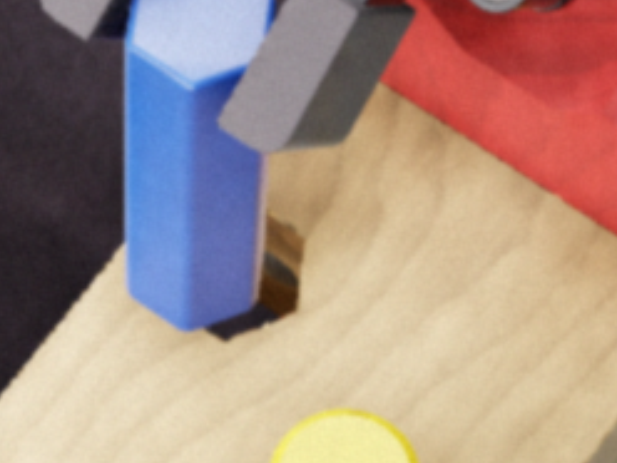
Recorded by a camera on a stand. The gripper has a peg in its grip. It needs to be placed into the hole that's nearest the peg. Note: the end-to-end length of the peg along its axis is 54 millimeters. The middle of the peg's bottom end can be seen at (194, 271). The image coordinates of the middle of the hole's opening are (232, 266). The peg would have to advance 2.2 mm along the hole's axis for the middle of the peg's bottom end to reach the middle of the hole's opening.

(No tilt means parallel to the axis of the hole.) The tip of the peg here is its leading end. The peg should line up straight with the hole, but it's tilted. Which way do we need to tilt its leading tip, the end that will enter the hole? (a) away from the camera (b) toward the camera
a
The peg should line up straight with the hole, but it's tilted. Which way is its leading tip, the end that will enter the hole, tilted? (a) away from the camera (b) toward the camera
b
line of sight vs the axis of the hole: 23°
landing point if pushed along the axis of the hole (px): (195, 278)
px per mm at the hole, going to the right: 8.8
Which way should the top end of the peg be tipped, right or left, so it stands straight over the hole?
It should be tipped left.
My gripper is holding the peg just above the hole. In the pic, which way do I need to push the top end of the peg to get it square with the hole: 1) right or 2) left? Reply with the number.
2
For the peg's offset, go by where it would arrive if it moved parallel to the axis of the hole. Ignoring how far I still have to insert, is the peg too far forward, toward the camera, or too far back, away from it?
It's too far forward.
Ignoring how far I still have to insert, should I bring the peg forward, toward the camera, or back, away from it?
I should bring it back.
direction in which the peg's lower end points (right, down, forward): [-0.02, 0.52, 0.86]
